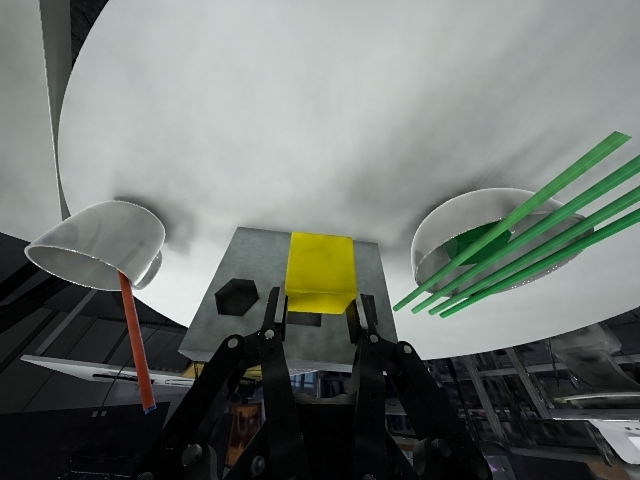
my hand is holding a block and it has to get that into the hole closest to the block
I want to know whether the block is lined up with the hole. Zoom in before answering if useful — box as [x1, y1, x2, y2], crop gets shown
[210, 200, 380, 370]
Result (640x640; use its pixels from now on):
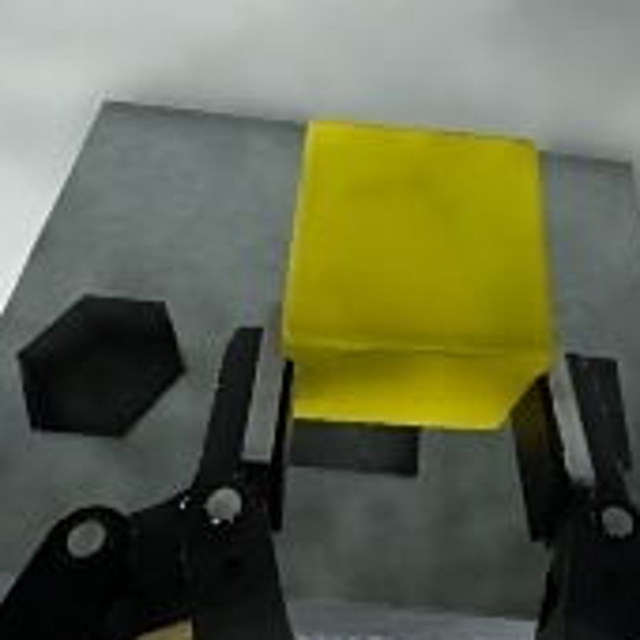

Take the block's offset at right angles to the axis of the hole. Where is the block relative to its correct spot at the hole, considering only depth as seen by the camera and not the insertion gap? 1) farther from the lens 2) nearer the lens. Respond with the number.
2

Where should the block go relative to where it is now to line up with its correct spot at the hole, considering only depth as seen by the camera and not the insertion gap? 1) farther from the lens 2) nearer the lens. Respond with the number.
1

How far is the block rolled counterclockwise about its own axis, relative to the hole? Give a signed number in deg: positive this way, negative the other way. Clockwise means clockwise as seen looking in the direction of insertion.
+2

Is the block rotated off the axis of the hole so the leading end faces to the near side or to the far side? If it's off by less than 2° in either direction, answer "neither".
far side

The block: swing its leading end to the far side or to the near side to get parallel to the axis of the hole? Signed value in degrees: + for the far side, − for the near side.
-7
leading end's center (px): (395, 323)
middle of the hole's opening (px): (340, 384)
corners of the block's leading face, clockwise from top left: (307, 228), (488, 243), (496, 431), (283, 419)
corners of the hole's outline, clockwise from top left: (272, 303), (424, 319), (418, 478), (240, 462)
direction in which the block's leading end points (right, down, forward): [-0.12, 0.57, 0.81]
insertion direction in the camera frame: [-0.12, 0.67, 0.73]
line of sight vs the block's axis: 22°

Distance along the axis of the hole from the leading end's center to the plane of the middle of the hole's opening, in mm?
Unclear at this size: about 36 to 61 mm. A closer look would settle it.
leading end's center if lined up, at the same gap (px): (350, 294)
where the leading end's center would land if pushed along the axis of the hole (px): (377, 410)
